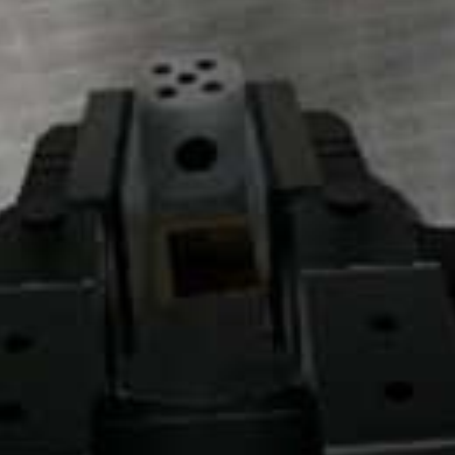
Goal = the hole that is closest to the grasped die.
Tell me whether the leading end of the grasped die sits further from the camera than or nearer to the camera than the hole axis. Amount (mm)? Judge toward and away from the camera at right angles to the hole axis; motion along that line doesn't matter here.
4 mm further

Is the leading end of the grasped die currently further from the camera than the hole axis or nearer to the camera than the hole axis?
Further

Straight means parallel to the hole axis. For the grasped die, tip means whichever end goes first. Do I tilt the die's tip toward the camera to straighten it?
Yes.
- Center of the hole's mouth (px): (222, 257)
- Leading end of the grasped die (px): (192, 170)
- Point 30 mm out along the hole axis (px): (196, 91)
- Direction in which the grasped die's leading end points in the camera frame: [0.04, 0.90, 0.43]
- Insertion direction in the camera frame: [0.13, 0.92, 0.38]
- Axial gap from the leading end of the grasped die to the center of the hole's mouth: 15 mm
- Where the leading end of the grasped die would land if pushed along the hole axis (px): (205, 246)
